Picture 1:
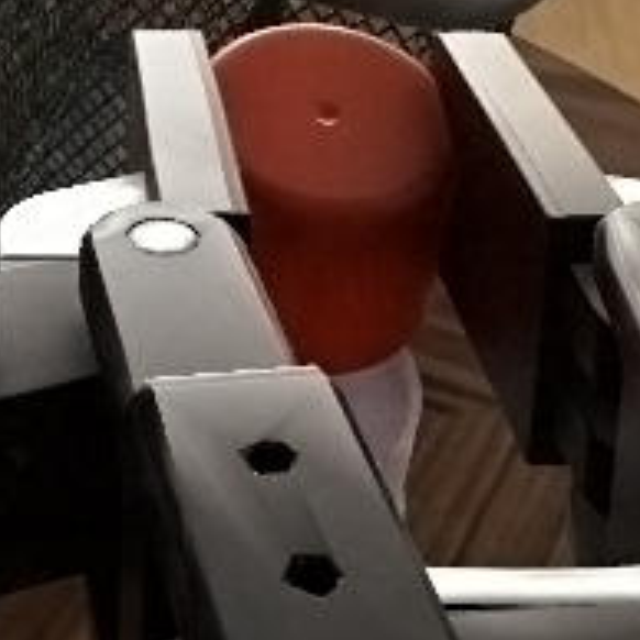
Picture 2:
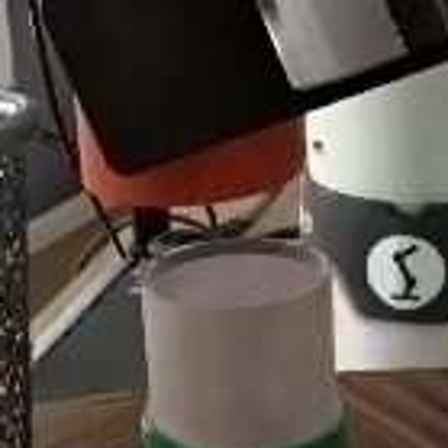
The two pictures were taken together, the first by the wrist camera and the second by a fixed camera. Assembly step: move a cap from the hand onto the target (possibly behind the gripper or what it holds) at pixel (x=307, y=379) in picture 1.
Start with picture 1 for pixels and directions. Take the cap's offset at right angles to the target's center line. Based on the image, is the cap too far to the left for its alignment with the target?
Yes

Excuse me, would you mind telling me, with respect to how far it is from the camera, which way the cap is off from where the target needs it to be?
Too far from the camera

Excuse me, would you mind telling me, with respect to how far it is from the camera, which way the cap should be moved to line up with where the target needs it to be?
Nearer the camera

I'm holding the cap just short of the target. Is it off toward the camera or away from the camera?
It's off away from the camera.
